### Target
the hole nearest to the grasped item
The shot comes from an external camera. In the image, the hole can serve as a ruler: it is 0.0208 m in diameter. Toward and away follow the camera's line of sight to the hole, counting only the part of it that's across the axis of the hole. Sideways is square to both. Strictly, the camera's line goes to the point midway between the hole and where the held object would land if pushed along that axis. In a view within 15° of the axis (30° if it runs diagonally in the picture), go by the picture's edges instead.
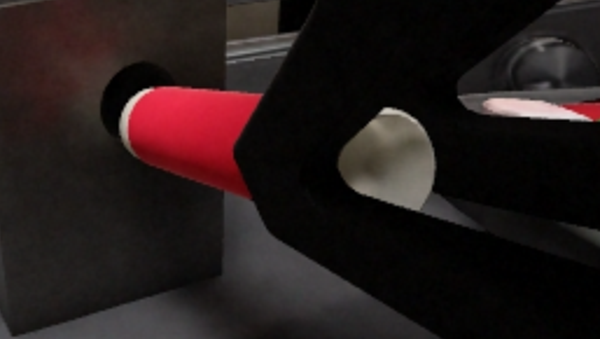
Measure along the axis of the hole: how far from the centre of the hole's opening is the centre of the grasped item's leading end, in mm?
10.0 mm
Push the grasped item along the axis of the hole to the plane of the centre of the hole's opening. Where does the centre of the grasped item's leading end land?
(130, 112)
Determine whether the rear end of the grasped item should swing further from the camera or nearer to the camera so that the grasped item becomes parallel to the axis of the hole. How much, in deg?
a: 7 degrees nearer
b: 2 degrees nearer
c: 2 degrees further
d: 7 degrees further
d
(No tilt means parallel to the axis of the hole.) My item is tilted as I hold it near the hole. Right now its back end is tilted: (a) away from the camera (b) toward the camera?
b
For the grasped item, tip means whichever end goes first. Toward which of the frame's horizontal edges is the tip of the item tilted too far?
Toward the bottom edge
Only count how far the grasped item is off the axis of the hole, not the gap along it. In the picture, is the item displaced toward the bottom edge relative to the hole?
Yes
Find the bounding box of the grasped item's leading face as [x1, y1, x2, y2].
[118, 87, 186, 161]
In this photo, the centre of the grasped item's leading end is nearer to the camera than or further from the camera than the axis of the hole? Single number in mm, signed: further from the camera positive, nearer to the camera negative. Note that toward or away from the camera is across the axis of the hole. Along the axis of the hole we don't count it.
-1.0
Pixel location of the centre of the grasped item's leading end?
(152, 124)
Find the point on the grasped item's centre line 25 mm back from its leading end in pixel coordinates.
(223, 139)
